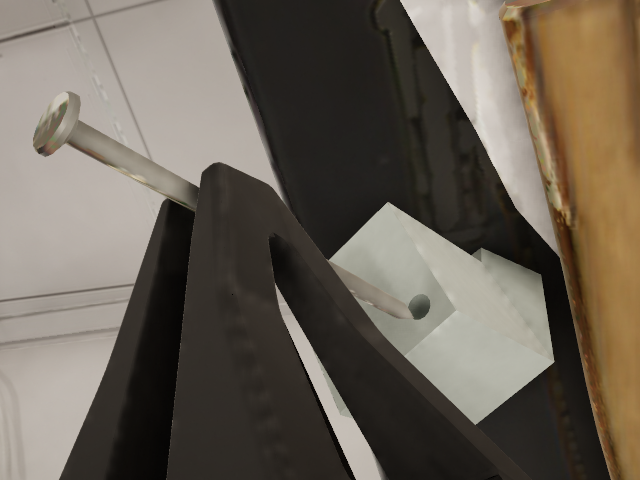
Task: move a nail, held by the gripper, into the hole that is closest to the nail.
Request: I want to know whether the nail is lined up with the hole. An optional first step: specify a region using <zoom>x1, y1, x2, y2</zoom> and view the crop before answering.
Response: <zoom>310, 230, 460, 380</zoom>
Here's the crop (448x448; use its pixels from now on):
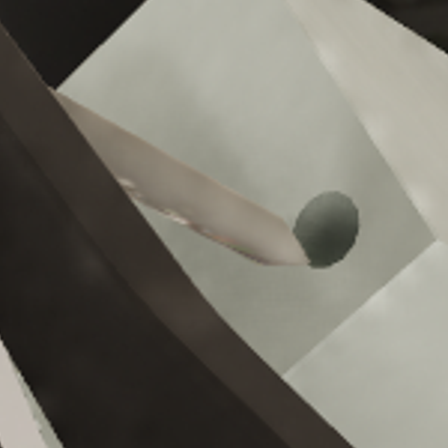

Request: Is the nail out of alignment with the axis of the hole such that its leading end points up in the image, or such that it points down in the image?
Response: Down

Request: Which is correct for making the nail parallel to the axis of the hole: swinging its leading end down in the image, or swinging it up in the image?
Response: Up

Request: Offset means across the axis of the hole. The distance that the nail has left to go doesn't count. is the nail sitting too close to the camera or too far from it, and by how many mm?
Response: too close to the camera, 3 mm

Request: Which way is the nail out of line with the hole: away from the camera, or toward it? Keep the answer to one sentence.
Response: It is out of line toward the camera.
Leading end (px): (305, 260)
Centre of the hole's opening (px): (325, 229)
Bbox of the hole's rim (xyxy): [293, 191, 359, 268]
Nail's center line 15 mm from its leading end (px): (181, 193)
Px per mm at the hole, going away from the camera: 10.2
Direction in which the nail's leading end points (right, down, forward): [0.66, 0.39, 0.64]
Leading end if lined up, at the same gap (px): (296, 215)
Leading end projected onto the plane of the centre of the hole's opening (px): (334, 275)
